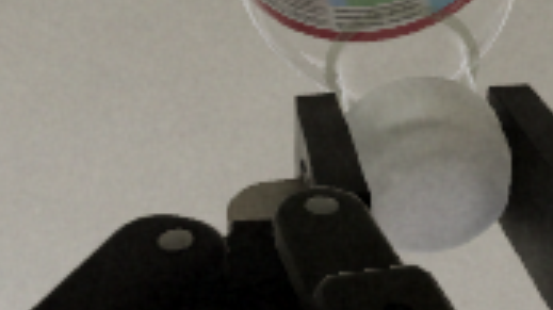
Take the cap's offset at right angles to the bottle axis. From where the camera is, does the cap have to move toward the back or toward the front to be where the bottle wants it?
front
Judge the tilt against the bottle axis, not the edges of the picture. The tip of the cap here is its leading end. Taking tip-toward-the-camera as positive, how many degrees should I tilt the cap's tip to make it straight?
8 degrees
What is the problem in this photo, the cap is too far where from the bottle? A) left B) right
A
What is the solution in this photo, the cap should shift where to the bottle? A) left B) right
B
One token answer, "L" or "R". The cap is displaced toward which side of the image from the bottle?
L
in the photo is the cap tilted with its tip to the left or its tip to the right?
left
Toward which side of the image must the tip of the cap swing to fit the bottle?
Right
